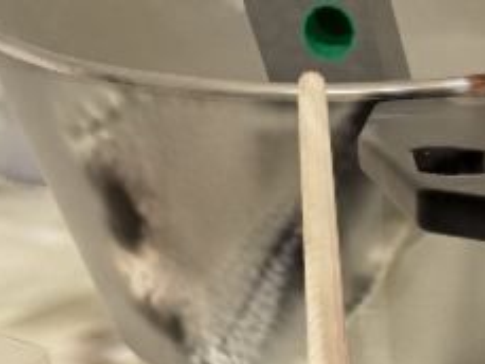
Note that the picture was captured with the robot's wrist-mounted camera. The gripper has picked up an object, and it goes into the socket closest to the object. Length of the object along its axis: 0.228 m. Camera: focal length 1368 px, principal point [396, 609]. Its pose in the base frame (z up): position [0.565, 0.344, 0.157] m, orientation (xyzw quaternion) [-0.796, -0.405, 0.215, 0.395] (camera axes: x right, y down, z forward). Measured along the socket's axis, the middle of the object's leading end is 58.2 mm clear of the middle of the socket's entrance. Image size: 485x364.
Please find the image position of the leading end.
[311, 84]
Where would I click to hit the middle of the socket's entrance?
[328, 31]
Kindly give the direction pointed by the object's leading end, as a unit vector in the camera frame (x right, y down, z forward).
[-0.06, -0.65, 0.75]
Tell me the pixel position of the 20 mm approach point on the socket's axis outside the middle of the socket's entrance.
[318, 56]
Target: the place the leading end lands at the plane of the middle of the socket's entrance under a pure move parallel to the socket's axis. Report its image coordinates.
[343, 8]
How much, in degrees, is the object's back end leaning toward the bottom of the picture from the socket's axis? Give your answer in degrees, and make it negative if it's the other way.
+4
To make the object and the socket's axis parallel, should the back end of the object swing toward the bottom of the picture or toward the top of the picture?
up
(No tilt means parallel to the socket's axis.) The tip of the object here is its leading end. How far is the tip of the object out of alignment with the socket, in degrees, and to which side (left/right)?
8 degrees, left
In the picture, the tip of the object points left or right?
left
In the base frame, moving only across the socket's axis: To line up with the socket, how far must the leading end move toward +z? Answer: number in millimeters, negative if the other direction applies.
-4.9
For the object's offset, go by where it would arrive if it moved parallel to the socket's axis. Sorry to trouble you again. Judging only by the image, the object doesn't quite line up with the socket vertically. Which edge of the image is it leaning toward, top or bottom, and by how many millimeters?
Top, 5.0 mm
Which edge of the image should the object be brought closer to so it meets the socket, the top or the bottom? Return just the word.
bottom
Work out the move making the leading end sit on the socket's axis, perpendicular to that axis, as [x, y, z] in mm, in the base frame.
[-2.3, -2.8, -4.9]
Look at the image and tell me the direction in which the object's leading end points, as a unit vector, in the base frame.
[-0.85, 0.53, 0.08]
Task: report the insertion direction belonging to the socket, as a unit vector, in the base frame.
[-0.77, 0.64, 0.00]
